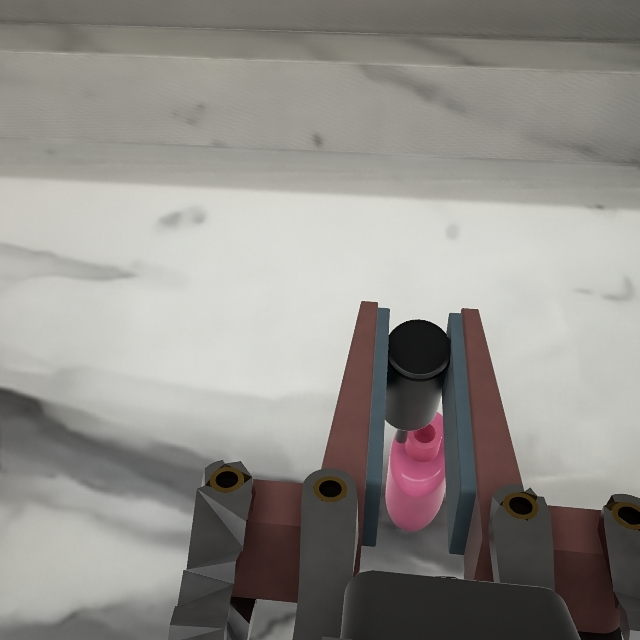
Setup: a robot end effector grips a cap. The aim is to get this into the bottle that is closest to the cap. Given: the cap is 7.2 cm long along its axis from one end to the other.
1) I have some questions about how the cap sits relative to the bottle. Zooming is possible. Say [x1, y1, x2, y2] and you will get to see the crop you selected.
[330, 360, 450, 480]
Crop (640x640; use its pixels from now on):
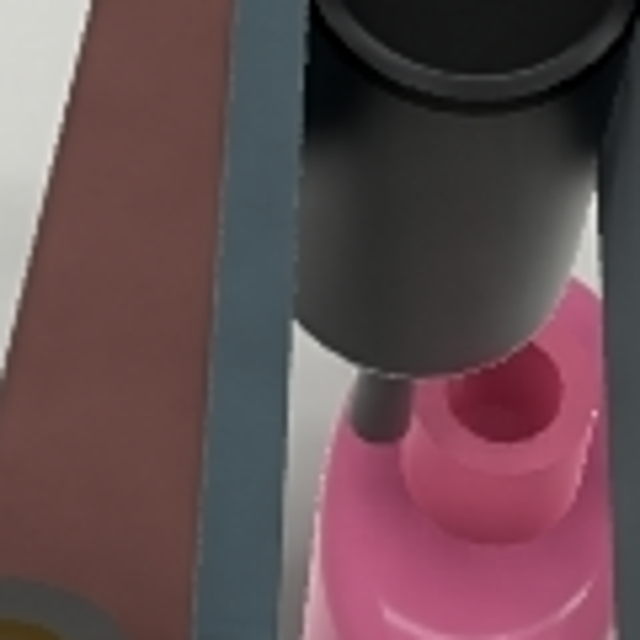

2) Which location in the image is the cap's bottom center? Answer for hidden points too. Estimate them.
[380, 413]

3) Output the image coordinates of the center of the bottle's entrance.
[503, 388]

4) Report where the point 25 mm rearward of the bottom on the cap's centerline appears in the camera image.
[406, 279]

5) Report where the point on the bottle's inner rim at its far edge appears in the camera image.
[510, 334]

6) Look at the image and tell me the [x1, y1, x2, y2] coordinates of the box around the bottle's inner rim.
[444, 334, 563, 443]

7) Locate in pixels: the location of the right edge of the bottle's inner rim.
[563, 397]

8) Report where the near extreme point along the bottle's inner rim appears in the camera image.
[496, 443]

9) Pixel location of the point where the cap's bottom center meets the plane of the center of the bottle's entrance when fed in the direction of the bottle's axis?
[379, 420]

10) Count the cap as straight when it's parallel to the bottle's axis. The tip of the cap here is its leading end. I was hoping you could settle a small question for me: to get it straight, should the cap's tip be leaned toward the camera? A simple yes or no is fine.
Yes

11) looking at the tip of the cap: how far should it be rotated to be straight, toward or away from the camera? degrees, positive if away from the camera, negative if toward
-7°

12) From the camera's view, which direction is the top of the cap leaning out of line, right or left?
Right

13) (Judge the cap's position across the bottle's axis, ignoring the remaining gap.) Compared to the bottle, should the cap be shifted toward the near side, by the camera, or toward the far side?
Toward the far side, 3 mm.

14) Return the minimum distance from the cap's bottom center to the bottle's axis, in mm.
8
